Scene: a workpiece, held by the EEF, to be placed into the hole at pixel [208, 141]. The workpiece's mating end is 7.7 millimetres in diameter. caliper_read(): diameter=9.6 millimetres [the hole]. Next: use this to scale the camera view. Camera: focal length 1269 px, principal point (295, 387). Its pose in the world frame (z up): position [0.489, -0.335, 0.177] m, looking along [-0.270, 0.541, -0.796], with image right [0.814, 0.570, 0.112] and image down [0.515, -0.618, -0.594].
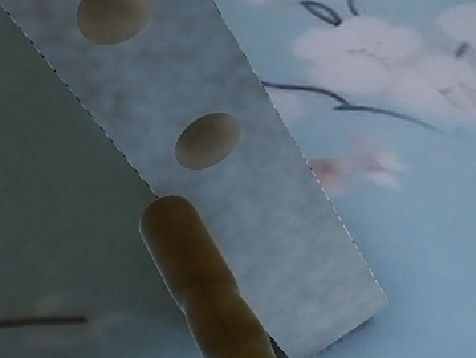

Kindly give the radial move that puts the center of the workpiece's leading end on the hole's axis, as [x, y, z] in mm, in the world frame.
[4.6, 8.9, 2.0]

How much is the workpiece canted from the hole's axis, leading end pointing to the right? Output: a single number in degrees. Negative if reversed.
+2

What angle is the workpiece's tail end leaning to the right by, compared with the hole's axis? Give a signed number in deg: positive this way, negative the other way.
-2

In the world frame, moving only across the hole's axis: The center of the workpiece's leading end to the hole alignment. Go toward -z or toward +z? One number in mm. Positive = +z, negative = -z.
+2.0

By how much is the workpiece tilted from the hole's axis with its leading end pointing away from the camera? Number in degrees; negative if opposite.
+13

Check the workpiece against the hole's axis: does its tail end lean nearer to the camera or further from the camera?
nearer

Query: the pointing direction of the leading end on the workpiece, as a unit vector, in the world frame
[-0.81, 0.56, -0.20]

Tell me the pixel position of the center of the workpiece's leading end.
(166, 217)

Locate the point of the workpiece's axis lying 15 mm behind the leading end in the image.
(203, 287)

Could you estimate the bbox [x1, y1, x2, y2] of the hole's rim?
[174, 112, 240, 169]

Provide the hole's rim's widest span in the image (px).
73 px

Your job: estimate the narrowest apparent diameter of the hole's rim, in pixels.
48 px

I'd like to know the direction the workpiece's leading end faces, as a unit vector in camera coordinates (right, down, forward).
[-0.36, -0.64, 0.68]

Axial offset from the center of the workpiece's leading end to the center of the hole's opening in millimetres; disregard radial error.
8.9 mm

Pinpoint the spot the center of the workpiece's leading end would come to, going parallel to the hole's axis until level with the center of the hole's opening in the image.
(138, 171)
